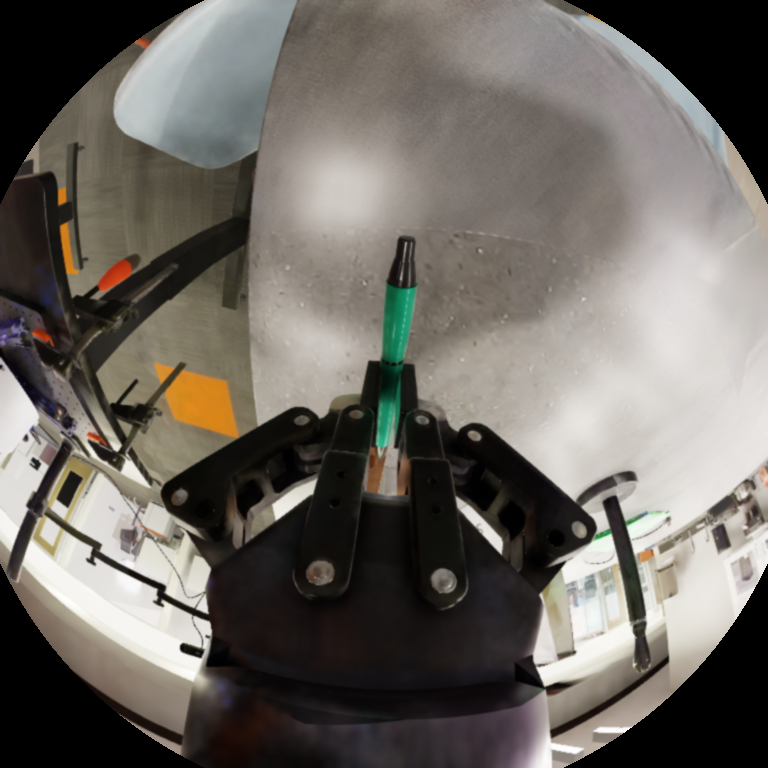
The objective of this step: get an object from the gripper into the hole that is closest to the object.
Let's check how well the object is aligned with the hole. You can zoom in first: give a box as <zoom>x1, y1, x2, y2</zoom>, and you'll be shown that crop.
<zoom>330, 430, 430, 530</zoom>
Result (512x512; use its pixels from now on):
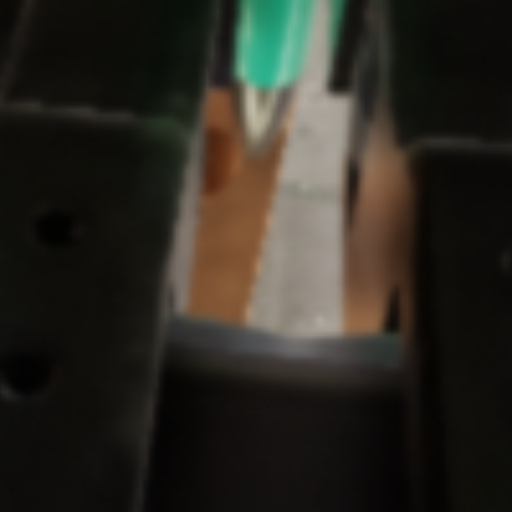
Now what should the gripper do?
Move the object 6.7 mm left and 2.8 mm away from the camera. Then guide it straight in.
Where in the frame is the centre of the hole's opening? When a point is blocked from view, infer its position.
(201, 159)
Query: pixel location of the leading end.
(253, 147)
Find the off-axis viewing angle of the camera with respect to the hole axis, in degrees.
32 degrees
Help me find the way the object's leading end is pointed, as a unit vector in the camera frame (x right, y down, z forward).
[-0.08, 0.71, 0.70]
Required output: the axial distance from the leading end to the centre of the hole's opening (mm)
9.6 mm
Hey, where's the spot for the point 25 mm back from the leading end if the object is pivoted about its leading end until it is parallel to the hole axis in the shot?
(275, 35)
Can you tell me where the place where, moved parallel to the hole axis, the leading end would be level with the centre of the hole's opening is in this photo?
(246, 184)
